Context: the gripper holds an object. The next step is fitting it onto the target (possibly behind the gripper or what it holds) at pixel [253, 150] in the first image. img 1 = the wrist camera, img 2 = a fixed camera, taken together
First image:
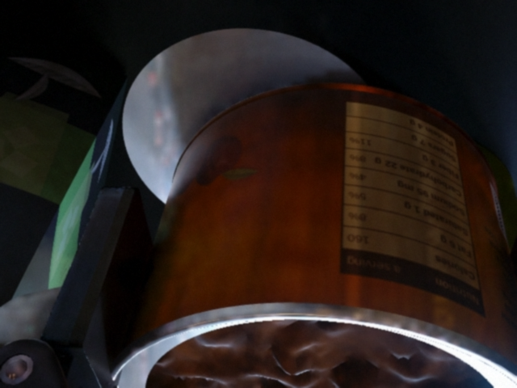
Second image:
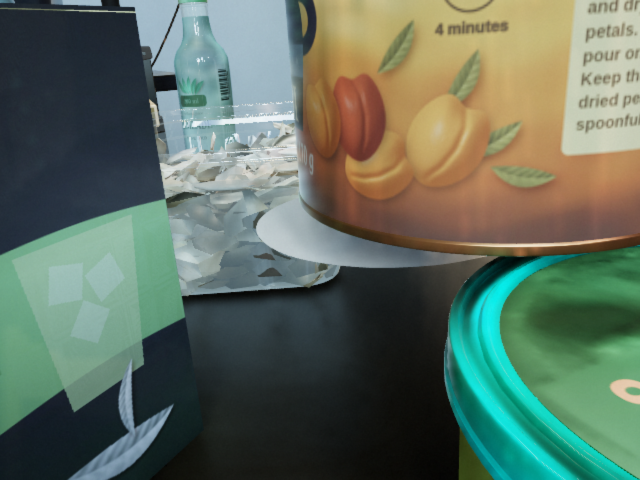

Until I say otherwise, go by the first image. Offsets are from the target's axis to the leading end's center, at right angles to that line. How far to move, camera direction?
10.6 mm toward the camera.
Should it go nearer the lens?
Yes
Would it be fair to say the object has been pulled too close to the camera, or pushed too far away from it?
pushed
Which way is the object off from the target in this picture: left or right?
right
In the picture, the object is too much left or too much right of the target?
Too much right
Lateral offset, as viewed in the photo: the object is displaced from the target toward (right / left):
Right
